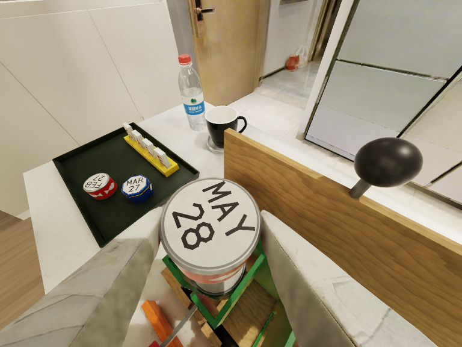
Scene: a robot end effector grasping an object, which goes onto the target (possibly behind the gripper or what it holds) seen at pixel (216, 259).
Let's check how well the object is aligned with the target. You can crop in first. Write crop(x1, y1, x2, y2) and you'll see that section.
crop(130, 170, 280, 320)
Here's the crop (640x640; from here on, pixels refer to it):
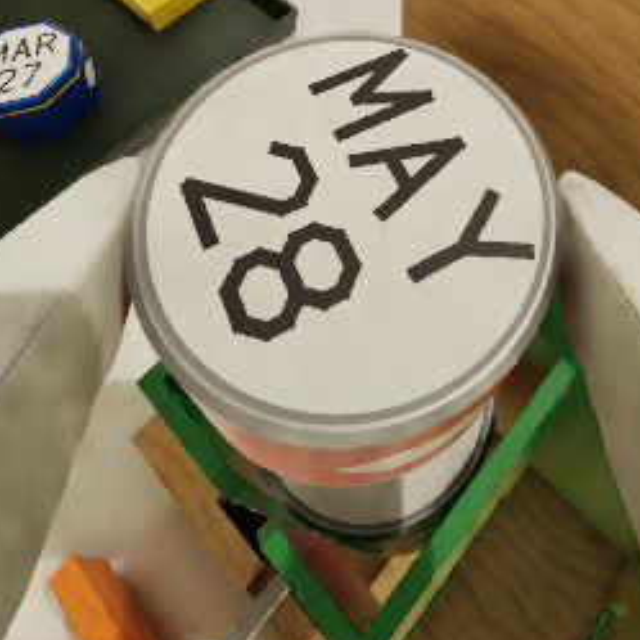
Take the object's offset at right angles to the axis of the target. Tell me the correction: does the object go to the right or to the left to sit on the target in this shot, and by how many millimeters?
To the left, 1.2 millimeters
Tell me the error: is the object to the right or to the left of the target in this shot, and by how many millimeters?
To the right, 1.2 millimeters
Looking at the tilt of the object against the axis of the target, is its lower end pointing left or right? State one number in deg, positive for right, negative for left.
-6
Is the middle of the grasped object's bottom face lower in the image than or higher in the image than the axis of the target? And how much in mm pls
3.7 mm higher
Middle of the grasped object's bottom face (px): (352, 290)
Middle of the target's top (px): (371, 382)
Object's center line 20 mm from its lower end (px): (352, 243)
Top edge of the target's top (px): (377, 258)
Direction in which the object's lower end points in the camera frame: [-0.08, 0.64, 0.76]
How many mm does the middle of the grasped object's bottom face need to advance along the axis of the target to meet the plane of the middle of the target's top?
Hard to tell from nearly end-on: roughly 43 to 60 mm. A look from the side would help.
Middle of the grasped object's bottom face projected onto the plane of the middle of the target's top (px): (377, 364)
